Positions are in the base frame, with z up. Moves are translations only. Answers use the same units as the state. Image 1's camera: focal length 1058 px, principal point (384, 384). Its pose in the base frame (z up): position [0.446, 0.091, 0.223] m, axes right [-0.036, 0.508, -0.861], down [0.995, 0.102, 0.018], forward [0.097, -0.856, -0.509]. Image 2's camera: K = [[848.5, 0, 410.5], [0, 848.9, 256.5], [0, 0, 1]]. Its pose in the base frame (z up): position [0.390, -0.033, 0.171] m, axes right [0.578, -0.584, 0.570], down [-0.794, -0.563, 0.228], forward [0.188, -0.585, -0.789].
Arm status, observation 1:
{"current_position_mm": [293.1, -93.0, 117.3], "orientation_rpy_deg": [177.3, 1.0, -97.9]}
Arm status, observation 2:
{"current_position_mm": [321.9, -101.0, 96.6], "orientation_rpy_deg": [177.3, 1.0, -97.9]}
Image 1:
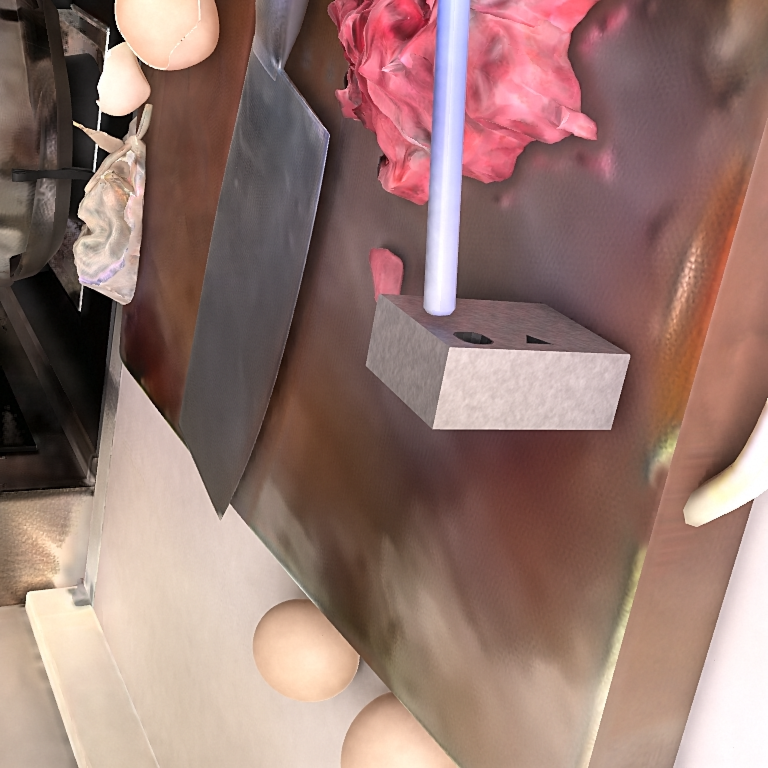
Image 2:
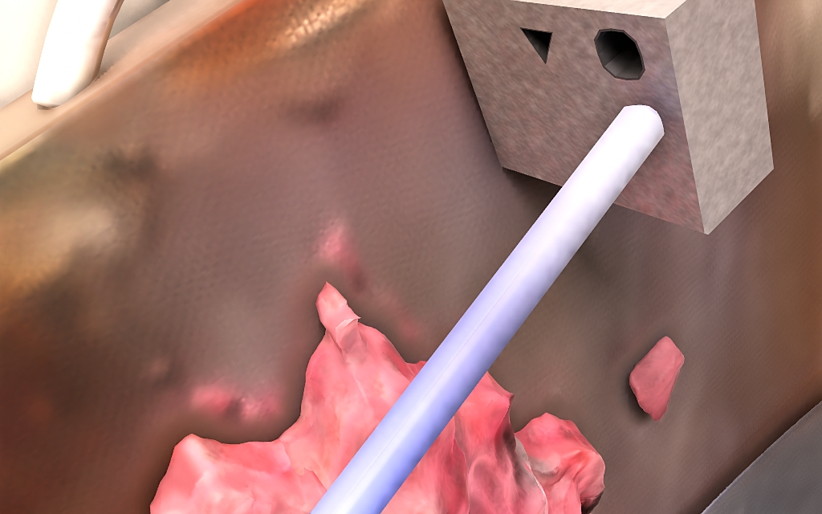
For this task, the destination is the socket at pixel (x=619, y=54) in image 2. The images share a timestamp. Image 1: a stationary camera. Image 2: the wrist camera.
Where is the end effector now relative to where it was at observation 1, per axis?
[28.8, -8.0, -20.7]
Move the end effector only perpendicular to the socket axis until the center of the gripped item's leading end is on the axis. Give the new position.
[324.4, -92.3, 91.9]
